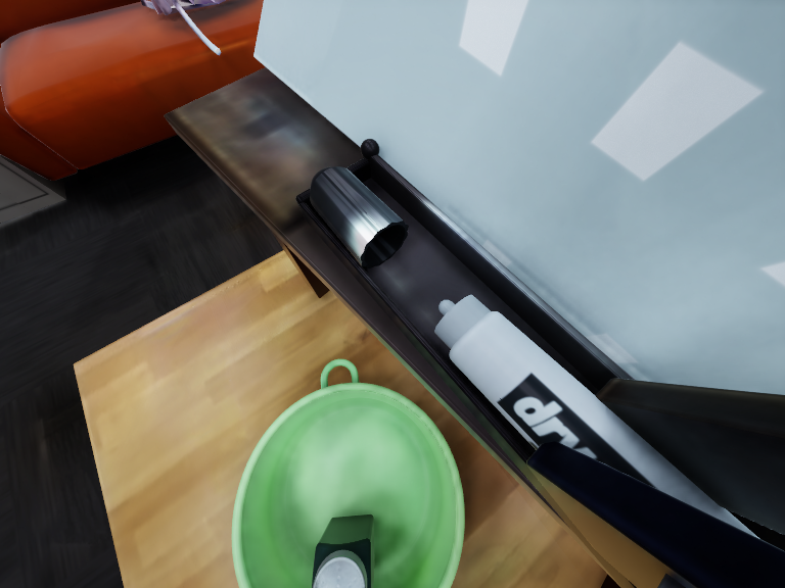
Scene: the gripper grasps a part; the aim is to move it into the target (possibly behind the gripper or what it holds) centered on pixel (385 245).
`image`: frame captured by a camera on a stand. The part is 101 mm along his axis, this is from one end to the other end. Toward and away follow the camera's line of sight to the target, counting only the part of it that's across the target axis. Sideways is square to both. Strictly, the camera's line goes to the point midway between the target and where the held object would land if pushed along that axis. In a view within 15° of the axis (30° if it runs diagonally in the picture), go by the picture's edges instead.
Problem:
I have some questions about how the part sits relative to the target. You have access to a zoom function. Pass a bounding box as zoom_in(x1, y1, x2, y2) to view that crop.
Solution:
zoom_in(260, 180, 630, 550)
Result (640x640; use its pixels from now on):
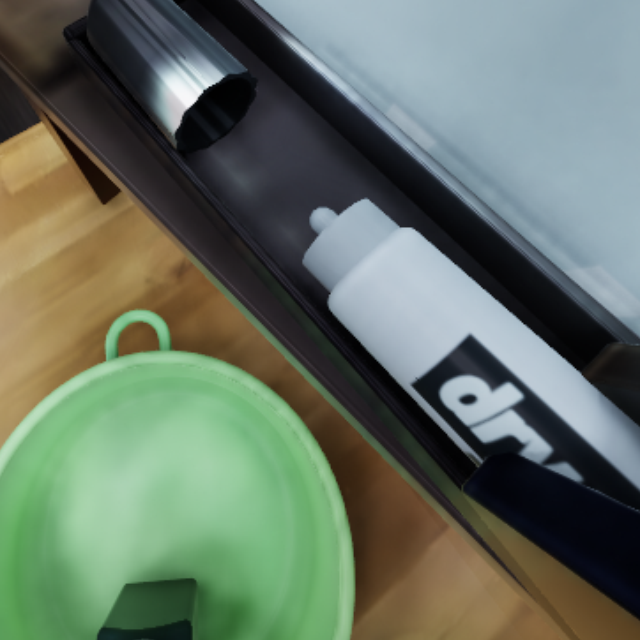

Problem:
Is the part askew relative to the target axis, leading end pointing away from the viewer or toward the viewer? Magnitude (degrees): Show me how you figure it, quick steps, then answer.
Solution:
Leading end at (313, 211)
30 mm back along its center line: (469, 360)
If it were straight, that would be at (459, 363)
The difference has a component of 5.8 px toward the viewer
At about 1.89 px/mm, that's 5.8 / 1.89 = 3.1 mm
Its tail end leans asin(3.1 / 30) = 6° that way, so its leading end points away from the viewer
So: 6° away

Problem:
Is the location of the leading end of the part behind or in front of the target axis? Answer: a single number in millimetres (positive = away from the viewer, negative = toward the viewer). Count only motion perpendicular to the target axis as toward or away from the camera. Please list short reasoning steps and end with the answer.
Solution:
Leading end at (313, 211), target at (217, 114)
Gap along the axis ≈ 23.7 mm
Pushed straight in, it lands at (222, 115)
Its miss has a component of 4.1 px away from the viewer
Scale that way ≈ 2.54 px/mm
Offset = 4.1 / 2.54 = 1.6 mm
So: 1.6
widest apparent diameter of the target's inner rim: 90 px
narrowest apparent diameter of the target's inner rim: 41 px
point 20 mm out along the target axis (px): (294, 195)
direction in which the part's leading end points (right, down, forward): [-0.63, -0.66, 0.41]
